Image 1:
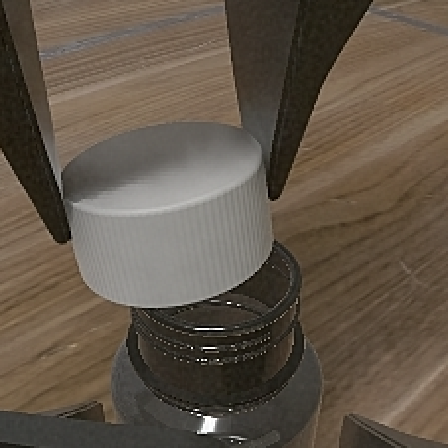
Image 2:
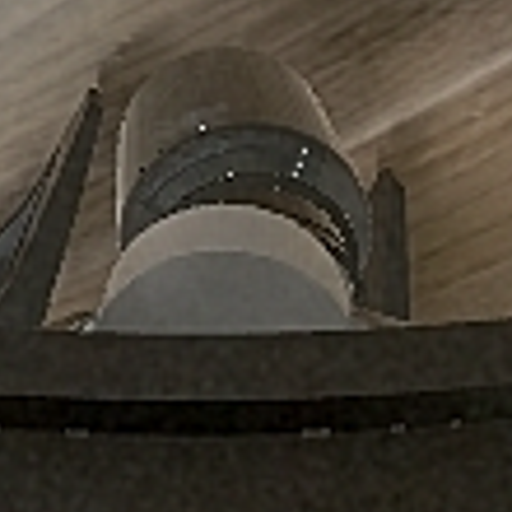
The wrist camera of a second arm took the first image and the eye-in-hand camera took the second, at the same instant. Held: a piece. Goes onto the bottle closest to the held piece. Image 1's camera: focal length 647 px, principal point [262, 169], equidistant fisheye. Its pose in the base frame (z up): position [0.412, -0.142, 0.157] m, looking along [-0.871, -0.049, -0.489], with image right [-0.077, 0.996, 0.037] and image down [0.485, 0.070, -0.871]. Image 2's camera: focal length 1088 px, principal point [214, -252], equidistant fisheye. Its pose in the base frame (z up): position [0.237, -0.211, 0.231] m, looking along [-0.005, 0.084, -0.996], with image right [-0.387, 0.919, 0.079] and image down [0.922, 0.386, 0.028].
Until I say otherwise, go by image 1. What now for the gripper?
Tilt the piece's rear end 8° right and 4° toward the camera, pivoting on its leading end. Shift the piece 7 mm right and 3 mm toward the camera. Then guide it straight on.
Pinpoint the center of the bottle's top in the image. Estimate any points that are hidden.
[215, 270]
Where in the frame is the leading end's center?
[175, 247]
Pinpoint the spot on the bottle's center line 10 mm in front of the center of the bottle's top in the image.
[214, 227]
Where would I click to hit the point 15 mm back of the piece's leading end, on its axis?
[161, 177]
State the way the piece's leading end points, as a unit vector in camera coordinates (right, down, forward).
[0.10, 0.90, 0.43]
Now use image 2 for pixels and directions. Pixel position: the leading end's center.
[226, 314]
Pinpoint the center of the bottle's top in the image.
[266, 321]
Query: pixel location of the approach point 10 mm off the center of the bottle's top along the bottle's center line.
[274, 355]
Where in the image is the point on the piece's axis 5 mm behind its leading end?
[225, 328]
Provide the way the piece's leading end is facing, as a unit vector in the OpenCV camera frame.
[0.04, 0.07, 1.00]
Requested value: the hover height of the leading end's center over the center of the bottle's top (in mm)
4 mm
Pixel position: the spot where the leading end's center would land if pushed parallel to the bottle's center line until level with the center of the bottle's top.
[224, 302]
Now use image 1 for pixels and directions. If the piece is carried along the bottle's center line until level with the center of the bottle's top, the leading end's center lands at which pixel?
[176, 263]
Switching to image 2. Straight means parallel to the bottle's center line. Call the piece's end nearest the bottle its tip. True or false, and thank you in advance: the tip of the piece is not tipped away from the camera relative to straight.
False
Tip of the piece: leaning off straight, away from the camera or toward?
Away
